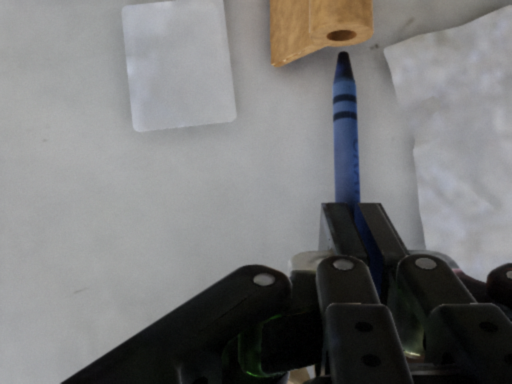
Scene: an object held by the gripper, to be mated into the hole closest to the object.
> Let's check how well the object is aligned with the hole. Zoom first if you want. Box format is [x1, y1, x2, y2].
[260, 10, 390, 140]
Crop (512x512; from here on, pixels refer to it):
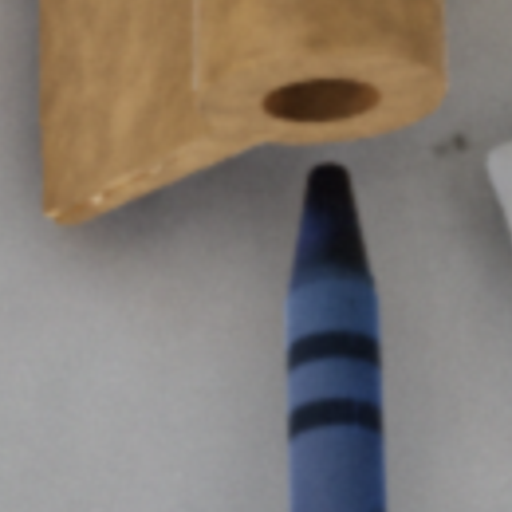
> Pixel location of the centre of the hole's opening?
[321, 101]
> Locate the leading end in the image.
[328, 170]
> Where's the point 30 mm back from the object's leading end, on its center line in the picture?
[337, 495]
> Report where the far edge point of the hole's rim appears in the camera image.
[321, 122]
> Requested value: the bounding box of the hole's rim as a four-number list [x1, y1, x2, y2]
[261, 78, 381, 122]
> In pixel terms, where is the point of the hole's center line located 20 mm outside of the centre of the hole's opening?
[327, 328]
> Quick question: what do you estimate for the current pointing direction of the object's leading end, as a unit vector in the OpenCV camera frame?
[0.02, -0.96, 0.29]
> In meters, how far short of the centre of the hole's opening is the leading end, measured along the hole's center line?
0.006 m
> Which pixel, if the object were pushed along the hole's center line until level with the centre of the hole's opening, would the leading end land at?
[325, 99]
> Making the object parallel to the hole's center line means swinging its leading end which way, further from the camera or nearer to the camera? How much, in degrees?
Nearer, 11.5°
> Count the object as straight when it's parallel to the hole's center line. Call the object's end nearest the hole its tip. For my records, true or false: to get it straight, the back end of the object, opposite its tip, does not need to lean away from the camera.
False
